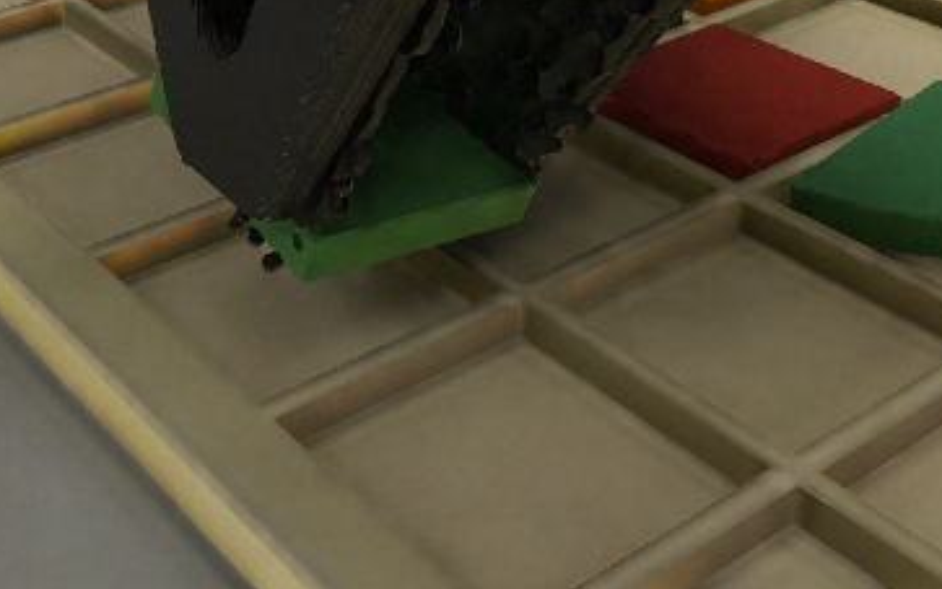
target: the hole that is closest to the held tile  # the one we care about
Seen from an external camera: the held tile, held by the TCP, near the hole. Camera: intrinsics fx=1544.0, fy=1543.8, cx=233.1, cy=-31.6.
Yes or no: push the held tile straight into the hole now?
No. Swing the held tile's rear end 15.8 degrees to the left and 8.2 degrees away from the viewer, pivoting on its lower end. Shift the held tile 4 mm to the left and 3 mm toward the viewer. Then push it straight in.

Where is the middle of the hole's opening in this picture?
(293, 274)

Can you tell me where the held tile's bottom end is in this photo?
(332, 161)

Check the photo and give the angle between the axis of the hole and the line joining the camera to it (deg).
57.3

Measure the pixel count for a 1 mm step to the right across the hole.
10.7

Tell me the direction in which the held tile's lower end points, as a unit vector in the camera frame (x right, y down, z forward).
[-0.23, 0.84, 0.49]

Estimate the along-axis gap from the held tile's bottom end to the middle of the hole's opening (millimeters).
10

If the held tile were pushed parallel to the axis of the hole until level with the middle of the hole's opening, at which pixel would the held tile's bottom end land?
(334, 256)

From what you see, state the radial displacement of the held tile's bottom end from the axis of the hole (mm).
5
